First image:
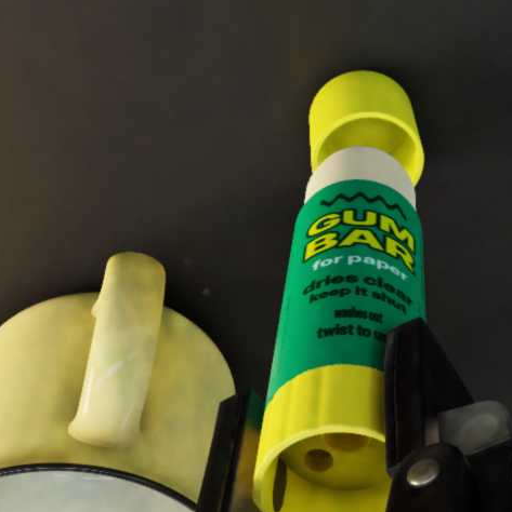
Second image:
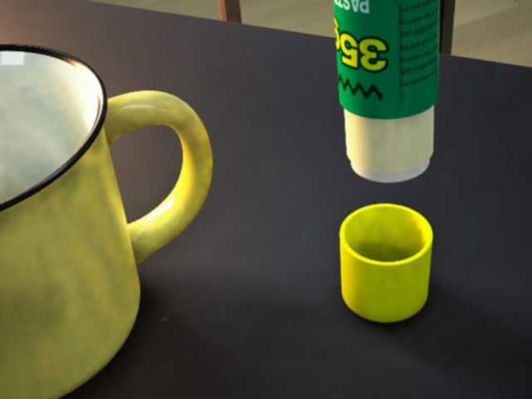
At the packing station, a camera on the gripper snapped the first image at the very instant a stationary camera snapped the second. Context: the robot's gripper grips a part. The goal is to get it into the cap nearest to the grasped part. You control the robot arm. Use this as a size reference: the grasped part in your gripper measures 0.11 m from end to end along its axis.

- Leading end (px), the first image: (361, 190)
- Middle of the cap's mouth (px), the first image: (367, 162)
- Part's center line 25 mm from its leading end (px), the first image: (358, 239)
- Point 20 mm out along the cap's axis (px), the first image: (373, 200)
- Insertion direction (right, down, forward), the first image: [-0.07, -0.53, 0.85]
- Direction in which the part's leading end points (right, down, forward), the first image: [0.03, -0.48, 0.88]
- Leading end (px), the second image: (390, 163)
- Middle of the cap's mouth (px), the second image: (385, 233)
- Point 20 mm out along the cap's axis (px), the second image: (386, 186)
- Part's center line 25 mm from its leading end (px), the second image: (388, 92)
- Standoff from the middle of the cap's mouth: 24.2 mm
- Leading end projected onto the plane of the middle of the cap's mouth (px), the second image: (388, 220)
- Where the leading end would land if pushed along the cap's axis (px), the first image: (354, 144)

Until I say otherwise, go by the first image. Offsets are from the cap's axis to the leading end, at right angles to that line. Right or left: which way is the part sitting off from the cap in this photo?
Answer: left

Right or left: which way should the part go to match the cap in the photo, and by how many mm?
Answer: Right, 2.7 mm

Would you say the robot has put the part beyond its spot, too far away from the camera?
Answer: No

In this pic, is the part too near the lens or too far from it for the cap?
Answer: Too near

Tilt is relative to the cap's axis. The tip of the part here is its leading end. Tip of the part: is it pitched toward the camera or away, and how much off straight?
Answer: Away, 4°

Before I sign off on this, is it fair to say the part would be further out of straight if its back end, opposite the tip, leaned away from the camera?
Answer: No

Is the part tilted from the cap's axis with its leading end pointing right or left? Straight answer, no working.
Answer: Right

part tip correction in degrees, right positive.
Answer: -5
